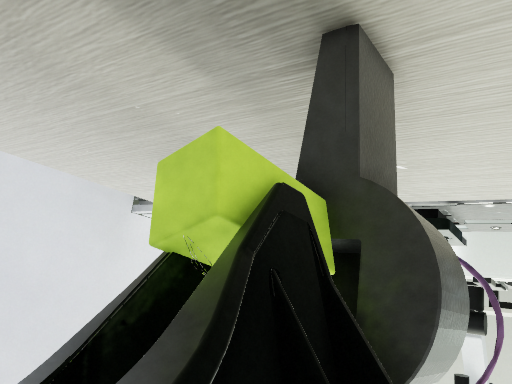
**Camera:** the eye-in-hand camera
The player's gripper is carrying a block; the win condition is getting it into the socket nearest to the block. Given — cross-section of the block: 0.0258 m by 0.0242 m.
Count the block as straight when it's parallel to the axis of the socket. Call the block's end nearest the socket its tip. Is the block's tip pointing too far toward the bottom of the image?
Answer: Yes
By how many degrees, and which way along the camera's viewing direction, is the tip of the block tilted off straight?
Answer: 7° toward the camera
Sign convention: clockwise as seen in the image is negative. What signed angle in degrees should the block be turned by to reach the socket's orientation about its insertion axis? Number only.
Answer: -18
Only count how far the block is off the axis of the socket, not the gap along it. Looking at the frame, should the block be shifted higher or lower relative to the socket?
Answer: Lower
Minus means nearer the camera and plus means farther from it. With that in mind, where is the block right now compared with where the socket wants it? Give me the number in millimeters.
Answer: +7 mm
